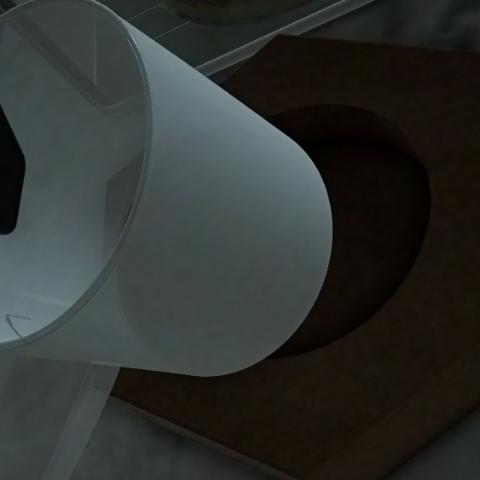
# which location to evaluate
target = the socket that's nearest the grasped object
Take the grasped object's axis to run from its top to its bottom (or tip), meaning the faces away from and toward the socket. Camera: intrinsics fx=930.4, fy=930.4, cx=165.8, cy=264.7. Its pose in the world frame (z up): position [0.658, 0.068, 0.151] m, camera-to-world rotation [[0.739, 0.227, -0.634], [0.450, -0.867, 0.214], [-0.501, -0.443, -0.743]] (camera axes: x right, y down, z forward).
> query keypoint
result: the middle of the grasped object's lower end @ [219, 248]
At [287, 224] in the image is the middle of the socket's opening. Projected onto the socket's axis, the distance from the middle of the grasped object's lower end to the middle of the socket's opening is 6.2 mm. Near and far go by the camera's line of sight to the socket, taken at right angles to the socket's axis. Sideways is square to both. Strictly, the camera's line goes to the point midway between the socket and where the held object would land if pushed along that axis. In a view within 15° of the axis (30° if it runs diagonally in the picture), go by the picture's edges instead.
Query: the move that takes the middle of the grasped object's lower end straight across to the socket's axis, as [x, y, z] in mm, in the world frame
[6.0, 9.6, 0.0]
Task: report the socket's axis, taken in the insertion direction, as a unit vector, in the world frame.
[0.00, 0.00, -1.00]
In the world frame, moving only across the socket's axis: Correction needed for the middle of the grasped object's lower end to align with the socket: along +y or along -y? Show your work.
Move right ≈ 11.2 mm, along [0.44, 0.90, 0.00]
Move to the far side ≈ -1.1 mm, along [-0.90, 0.44, 0.00]
y: 11.2 × 0.9 + -1.1 × 0.44 = 9.6 mm
Answer: +y
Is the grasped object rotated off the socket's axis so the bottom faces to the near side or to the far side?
far side
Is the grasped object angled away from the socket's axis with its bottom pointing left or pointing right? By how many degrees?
13° right
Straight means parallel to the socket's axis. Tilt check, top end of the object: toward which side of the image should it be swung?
Right
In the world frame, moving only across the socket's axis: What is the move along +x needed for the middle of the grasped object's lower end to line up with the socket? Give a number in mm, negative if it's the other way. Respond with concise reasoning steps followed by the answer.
Move right ≈ 11.2 mm, along [0.44, 0.90, 0.00]
Move to the far side ≈ -1.1 mm, along [-0.90, 0.44, 0.00]
x: 11.2 × 0.44 + -1.1 × -0.9 = 5.9 mm
Answer: 5.9
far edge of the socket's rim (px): [215, 151]
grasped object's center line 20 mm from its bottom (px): [147, 220]
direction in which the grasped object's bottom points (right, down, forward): [0.59, 0.20, 0.78]
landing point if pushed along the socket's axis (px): [235, 265]
